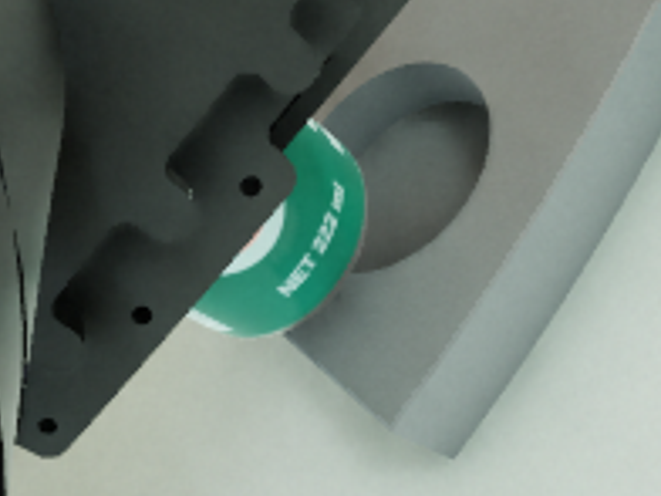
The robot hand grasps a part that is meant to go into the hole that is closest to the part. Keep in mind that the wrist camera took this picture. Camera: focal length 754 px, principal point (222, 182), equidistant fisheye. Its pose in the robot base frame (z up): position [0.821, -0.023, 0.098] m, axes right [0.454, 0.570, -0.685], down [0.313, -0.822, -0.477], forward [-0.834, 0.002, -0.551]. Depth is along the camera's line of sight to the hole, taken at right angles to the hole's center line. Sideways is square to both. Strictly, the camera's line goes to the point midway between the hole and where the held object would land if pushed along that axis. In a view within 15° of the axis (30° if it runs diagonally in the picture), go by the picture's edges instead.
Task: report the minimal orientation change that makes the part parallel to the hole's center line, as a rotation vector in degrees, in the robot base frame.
[0, -1, 0]
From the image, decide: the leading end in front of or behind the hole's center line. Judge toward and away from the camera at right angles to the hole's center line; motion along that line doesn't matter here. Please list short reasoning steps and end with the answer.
Leading end at (291, 245), hole at (383, 161)
Gap along the axis ≈ 1.0 mm
Pushed straight in, it lands at (293, 247)
Its miss has a component of 18.5 px away from the viewer
Scale that way ≈ 2.58 px/mm
Offset = 18.5 / 2.58 = 7.2 mm
Answer: behind
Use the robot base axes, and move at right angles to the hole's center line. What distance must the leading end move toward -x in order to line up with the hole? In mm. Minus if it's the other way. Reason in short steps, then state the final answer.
Move toward the bottom of the picture ≈ -31.4 mm, along [-0.09, -1.00, 0.00]
Move away from the viewer ≈ -7.2 mm, along [-1.00, 0.09, 0.00]
x: -31.4 × -0.09 + -7.2 × -1.0 = 10.0 mm
Answer: -10.0
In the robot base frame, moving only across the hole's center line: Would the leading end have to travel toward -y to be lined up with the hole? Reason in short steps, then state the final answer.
Move toward the bottom of the picture ≈ -31.4 mm, along [-0.09, -1.00, 0.00]
Move away from the viewer ≈ -7.2 mm, along [-1.00, 0.09, 0.00]
y: -31.4 × -1.0 + -7.2 × 0.09 = 30.8 mm
Answer: no
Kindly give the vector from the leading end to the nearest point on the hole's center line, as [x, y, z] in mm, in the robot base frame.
[9.8, 30.7, 0.0]
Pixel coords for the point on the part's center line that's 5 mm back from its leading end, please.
(279, 237)
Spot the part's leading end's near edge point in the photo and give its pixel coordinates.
(341, 292)
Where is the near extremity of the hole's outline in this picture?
(460, 211)
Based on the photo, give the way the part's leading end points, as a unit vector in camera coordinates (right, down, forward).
[0.69, 0.47, 0.56]
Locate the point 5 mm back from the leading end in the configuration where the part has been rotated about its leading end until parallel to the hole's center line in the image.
(279, 237)
